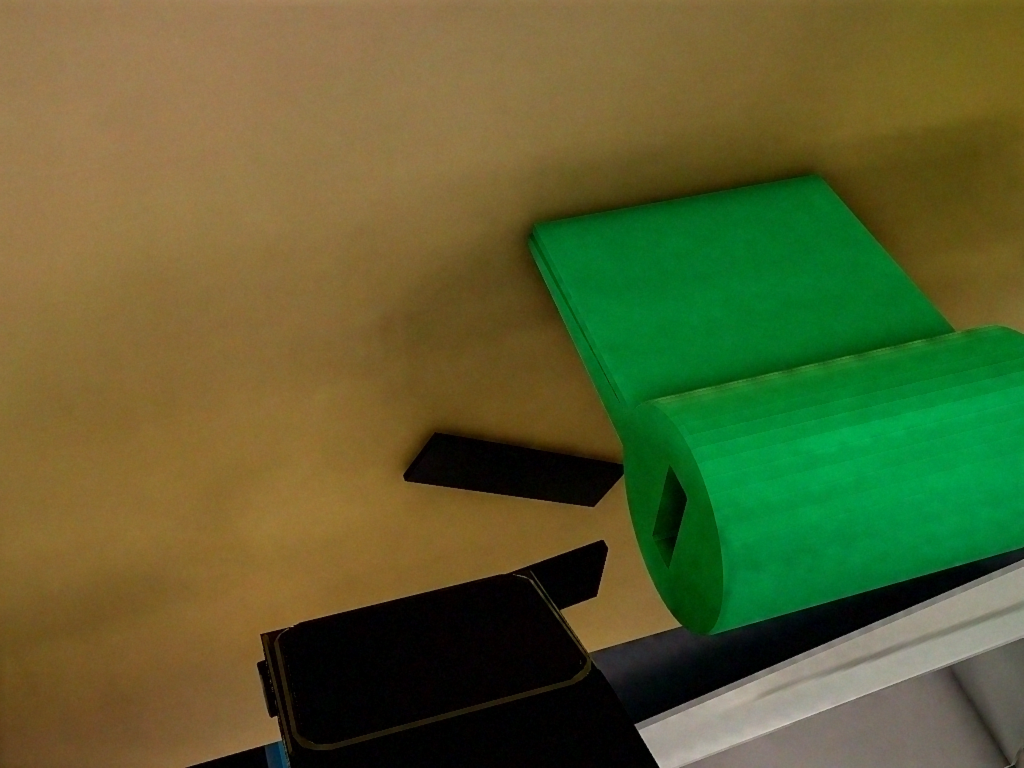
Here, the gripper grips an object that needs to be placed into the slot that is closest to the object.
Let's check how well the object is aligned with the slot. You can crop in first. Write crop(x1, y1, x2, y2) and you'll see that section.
crop(470, 390, 740, 660)
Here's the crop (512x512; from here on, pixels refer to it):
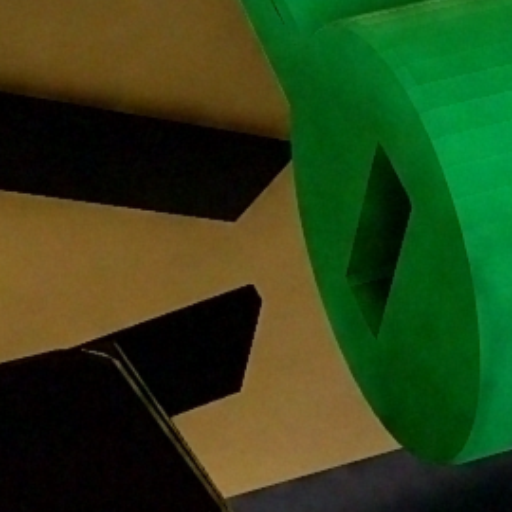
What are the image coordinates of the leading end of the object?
(246, 338)
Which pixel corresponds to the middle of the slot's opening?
(377, 243)
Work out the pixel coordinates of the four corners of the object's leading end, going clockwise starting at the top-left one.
(251, 281), (263, 303), (242, 391), (231, 371)
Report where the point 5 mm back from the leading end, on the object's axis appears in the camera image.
(169, 366)
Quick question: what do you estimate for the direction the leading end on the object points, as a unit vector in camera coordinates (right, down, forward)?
[0.91, -0.27, 0.31]
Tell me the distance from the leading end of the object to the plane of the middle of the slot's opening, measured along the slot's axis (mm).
5
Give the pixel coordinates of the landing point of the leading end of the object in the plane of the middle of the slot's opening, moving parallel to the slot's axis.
(333, 315)
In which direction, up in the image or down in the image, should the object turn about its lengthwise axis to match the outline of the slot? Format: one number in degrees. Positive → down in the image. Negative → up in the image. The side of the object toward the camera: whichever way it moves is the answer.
-2
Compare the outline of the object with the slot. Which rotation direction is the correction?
Counterclockwise
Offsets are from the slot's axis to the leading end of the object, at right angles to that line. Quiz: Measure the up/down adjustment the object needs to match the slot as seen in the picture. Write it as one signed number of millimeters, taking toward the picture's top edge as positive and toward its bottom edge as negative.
+3 mm
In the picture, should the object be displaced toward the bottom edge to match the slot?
No
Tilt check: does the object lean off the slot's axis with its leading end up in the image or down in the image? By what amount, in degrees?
5° up
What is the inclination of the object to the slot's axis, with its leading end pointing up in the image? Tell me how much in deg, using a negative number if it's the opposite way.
5
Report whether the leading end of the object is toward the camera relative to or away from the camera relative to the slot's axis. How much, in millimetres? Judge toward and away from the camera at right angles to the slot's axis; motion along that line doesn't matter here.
10 mm away
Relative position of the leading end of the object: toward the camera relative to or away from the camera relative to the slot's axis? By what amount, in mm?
10 mm away
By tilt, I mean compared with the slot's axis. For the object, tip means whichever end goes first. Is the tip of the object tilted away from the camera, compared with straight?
Yes
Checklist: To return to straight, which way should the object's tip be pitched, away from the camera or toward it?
The tip should be pitched 3° toward the camera.
